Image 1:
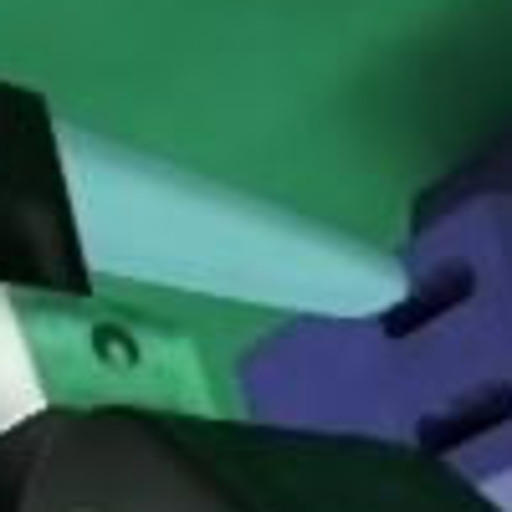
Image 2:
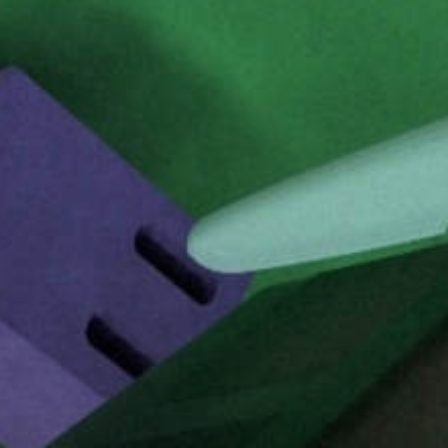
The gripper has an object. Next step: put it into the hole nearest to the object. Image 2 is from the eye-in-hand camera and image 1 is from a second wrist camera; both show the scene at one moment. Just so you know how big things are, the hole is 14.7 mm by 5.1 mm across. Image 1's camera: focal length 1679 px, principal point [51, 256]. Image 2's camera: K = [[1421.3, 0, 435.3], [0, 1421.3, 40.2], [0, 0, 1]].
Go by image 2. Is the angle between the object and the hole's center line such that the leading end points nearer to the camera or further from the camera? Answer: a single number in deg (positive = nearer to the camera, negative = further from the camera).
9.7
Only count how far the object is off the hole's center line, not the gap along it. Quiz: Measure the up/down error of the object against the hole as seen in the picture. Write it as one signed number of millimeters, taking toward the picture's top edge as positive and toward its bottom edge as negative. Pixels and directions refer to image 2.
+0.8 mm
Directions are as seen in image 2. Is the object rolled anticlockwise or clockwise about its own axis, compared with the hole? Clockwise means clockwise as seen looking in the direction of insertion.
Anticlockwise
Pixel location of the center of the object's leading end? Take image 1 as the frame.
[396, 294]
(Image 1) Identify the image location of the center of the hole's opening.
[425, 298]
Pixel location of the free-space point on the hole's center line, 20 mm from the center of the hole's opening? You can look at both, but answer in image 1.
[292, 292]
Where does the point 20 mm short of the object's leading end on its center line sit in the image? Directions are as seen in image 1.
[268, 256]
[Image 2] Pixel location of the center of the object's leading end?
[194, 252]
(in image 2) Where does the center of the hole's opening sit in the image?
[176, 264]
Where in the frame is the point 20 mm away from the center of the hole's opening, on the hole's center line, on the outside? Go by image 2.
[274, 234]
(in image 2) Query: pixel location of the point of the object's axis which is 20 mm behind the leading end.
[311, 218]
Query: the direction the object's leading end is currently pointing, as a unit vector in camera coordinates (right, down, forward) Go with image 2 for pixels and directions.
[-0.82, 0.29, 0.49]
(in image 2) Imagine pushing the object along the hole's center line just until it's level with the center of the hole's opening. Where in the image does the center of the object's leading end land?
[175, 258]
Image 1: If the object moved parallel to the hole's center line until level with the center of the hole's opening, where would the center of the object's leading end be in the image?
[421, 296]
